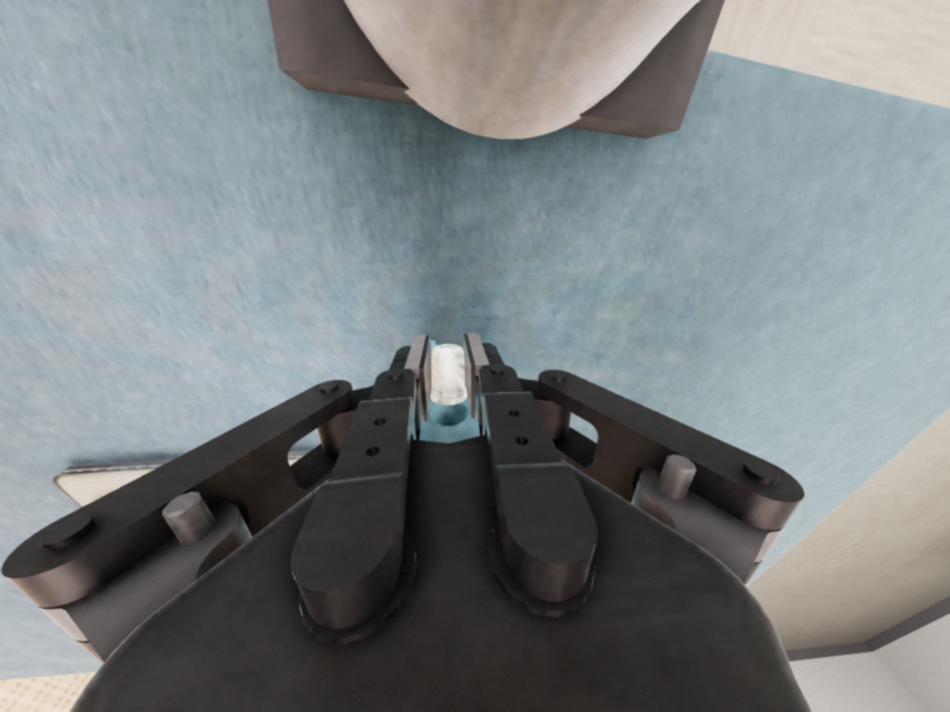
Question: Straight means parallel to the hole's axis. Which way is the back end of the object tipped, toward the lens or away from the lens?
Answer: Away from the lens
